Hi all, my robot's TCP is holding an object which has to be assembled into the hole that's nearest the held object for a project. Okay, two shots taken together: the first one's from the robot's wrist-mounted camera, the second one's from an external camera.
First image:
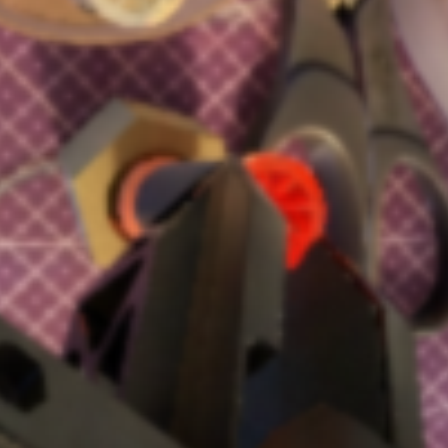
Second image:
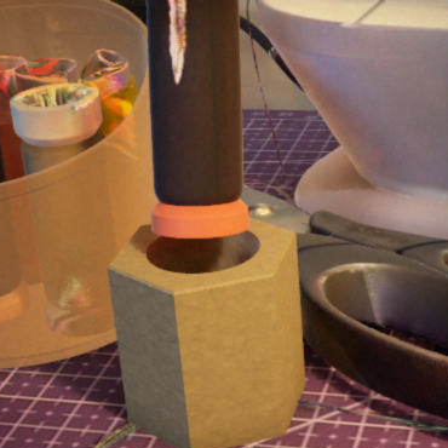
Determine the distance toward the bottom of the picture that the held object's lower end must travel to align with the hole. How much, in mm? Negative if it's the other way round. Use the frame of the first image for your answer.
0.4
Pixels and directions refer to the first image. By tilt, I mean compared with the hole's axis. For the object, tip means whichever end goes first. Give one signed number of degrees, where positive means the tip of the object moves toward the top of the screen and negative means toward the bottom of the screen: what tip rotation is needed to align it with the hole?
10
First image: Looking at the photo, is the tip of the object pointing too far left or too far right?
It's pointing too far left.
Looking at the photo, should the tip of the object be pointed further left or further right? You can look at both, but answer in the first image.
It should be pointed further right.
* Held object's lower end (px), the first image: (162, 204)
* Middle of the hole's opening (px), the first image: (158, 202)
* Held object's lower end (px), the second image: (200, 229)
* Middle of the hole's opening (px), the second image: (203, 248)
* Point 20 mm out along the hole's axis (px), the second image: (193, 151)
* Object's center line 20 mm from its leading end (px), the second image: (196, 126)
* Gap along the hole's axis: 3.8 mm
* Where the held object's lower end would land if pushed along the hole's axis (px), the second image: (202, 247)
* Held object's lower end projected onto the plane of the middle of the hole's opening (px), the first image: (159, 200)
